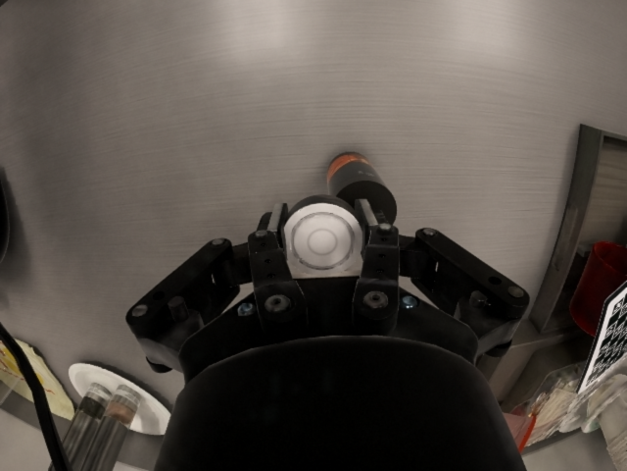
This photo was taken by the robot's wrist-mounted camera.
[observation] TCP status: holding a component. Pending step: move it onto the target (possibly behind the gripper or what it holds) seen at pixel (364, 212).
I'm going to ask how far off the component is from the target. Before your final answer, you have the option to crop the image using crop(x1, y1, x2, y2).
crop(130, 80, 390, 340)
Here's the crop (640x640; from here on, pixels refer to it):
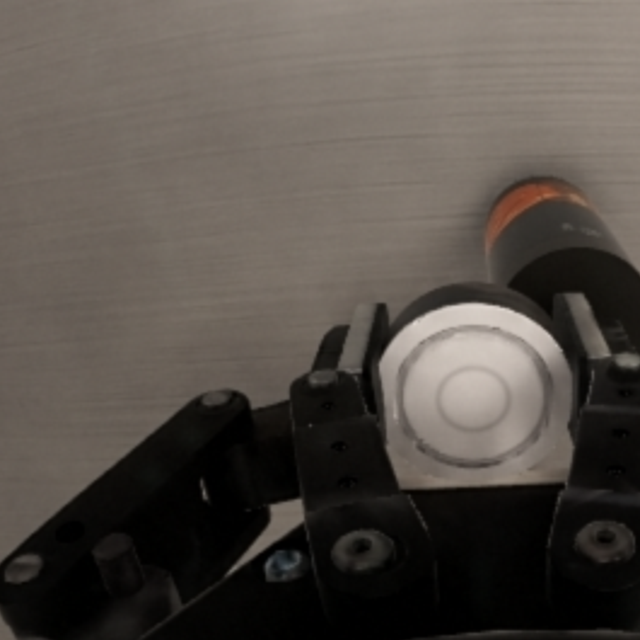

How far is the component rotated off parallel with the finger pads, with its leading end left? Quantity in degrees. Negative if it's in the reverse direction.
-1

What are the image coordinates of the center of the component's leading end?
(473, 371)

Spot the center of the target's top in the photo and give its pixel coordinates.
(576, 327)

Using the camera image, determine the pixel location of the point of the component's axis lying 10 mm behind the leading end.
(473, 393)

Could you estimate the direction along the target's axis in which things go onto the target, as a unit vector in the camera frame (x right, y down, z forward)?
[0.01, -0.46, 0.89]

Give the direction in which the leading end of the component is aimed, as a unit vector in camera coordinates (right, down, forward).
[0.02, -0.46, 0.89]

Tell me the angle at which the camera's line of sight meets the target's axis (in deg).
24°

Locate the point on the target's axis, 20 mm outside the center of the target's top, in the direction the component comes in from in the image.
(588, 363)

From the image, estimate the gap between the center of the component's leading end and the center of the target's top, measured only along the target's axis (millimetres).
22.6 mm

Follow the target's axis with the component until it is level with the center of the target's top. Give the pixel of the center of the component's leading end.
(471, 329)

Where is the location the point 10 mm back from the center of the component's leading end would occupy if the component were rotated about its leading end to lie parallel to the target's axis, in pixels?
(473, 393)

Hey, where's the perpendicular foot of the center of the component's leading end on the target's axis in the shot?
(590, 368)
